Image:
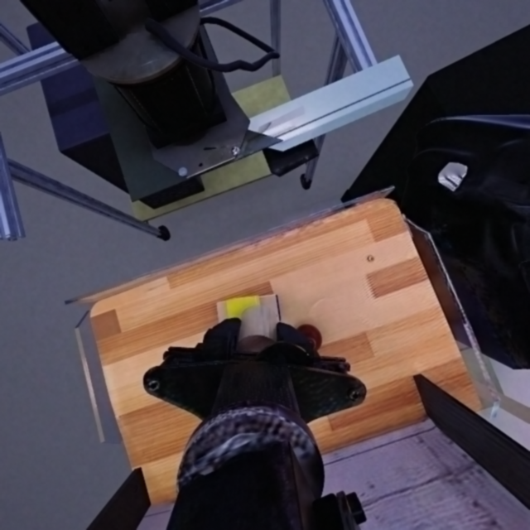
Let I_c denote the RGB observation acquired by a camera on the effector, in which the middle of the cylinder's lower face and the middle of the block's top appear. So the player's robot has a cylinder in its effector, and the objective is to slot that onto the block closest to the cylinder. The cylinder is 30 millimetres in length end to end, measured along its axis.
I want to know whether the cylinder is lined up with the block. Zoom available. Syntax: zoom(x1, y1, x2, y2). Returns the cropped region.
zoom(190, 260, 330, 400)
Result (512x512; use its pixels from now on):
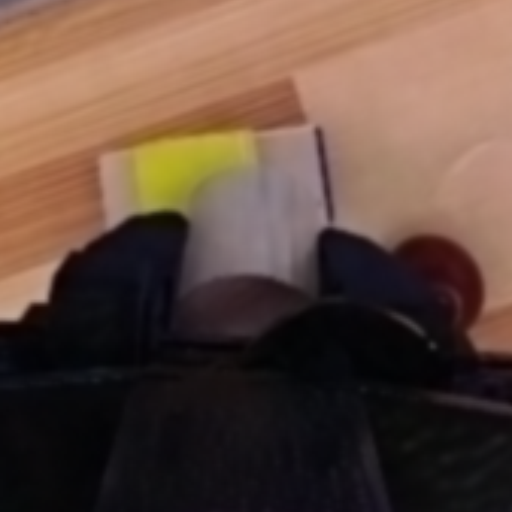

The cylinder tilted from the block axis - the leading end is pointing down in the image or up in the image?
Up

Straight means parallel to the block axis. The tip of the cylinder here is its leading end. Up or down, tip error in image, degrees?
Up 35.0°
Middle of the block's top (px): [194, 200]
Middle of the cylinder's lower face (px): [252, 216]
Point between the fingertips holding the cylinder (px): [248, 279]
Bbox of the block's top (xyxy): [129, 131, 260, 270]
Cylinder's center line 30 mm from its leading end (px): [246, 331]
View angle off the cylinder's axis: 42.7 degrees
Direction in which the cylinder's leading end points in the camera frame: [0.01, -0.50, 0.87]

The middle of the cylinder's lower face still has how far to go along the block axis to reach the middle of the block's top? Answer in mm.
Unclear from nearly end-on: about 5 to 27 mm. A look from the side would help.
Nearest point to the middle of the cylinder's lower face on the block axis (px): [176, 213]
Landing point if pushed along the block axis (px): [261, 203]
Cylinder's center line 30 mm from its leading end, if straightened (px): [237, 239]
